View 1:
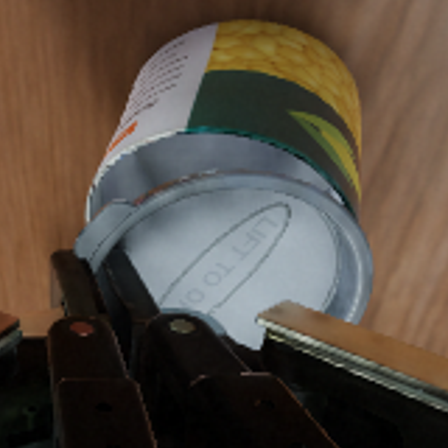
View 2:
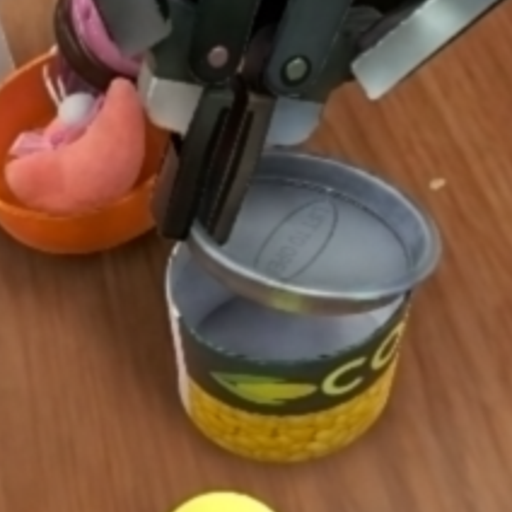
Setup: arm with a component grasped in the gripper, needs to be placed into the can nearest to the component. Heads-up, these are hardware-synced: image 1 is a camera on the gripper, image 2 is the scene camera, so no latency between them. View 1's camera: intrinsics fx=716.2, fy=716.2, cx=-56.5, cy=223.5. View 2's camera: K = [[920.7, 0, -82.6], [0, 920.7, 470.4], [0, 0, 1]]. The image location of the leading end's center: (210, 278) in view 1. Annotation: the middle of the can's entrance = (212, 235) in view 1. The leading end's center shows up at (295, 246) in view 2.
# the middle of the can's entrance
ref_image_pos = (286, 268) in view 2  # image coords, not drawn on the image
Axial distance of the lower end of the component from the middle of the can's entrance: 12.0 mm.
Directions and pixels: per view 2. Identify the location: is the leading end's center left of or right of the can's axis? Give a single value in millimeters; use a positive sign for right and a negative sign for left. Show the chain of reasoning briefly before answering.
Leading end at (295, 246), can at (286, 268)
Gap along the axis ≈ 12.0 mm
Pushed straight in, it lands at (294, 275)
Its miss has a component of 8.3 px right
Scale that way ≈ 3.87 px/mm
Offset = 8.3 / 3.87 = 2.1 mm
Final answer: 2.1

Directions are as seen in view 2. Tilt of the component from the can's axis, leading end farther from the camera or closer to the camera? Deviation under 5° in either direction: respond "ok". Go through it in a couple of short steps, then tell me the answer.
If it were straight, the component would be seen about 41° from end-on
It's seen about 59° from end-on
Its back end leans 59 - 41 = 18° farther from the camera, so its leading end points closer to the camera
Final answer: Closer

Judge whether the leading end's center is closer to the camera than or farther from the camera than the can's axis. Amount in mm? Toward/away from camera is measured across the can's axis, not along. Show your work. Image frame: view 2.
View 2: leading end at (295, 246), can at (286, 268)
View 1: leading end at (210, 278), can at (212, 235)
Let g be the gap along the axis, d the offset away from view 2's camera, and s the offset to the right in view 2
s ≈ 2.1 mm
In view 2 it looks 5.7 mm out along the axis: 0.64 g + 0.77 d = 5.7
In view 1 it looks 10.2 mm out along the axis: 0.67 g - 0.73 d + 0.14 s = 10.2
Solving: g = 12.0 mm, d = -2.6 mm
Final answer: Closer, 2.6 mm

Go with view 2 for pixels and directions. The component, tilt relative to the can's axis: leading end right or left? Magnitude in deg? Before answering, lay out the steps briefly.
Leading end at (295, 246)
10 mm back along its center line: (308, 213)
If it were straight, that would be at (296, 220)
The difference has a component of 11.8 px right
At about 4.2 px/mm, that's 11.8 / 4.2 = 2.8 mm
Its back end leans asin(2.8 / 10) = 16° that way, so its leading end points left
Final answer: Left, 16°

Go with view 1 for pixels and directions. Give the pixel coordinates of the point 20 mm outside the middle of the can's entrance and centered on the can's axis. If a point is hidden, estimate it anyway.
(199, 291)

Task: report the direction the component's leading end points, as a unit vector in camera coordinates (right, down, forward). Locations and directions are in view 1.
[0.08, -0.50, 0.86]

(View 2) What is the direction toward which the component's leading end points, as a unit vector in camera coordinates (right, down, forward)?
[-0.03, 0.67, 0.74]

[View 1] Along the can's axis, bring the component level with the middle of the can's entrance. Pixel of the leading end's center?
(217, 245)
